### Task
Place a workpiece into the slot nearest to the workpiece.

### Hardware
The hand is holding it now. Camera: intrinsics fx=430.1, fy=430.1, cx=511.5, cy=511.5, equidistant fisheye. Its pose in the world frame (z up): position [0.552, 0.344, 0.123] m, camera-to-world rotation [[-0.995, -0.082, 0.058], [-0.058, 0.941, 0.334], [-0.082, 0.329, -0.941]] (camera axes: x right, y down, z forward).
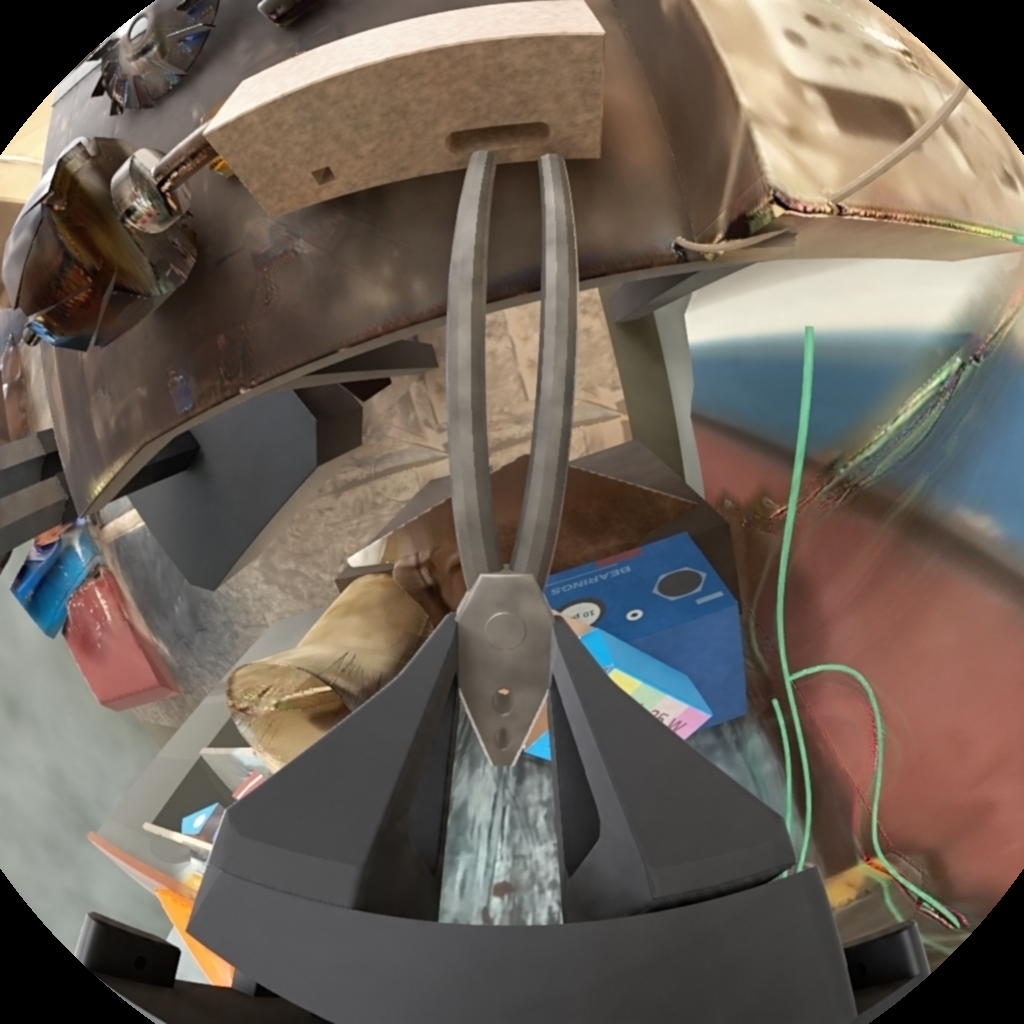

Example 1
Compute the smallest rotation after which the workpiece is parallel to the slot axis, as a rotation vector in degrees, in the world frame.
[14, 0, 5]
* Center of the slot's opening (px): [498, 137]
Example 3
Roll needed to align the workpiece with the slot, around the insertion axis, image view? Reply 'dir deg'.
ccw 8
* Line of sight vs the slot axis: 33°
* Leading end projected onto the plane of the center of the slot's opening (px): [516, 137]
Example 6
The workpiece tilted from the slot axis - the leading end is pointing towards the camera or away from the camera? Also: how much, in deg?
15° towards
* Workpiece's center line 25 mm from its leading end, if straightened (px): [522, 214]
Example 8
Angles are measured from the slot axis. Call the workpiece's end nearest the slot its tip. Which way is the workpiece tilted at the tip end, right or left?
Right
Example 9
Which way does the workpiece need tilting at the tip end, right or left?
Left
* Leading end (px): [517, 157]
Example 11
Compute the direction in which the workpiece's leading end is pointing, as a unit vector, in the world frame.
[0.05, -0.98, -0.21]
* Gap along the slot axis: 11 mm
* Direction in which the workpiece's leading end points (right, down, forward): [0.03, -0.99, -0.13]
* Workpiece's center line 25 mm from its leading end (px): [515, 229]
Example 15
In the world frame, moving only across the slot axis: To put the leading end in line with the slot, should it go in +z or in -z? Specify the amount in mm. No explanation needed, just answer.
0 mm
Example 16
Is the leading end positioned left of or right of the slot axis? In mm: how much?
5 mm right
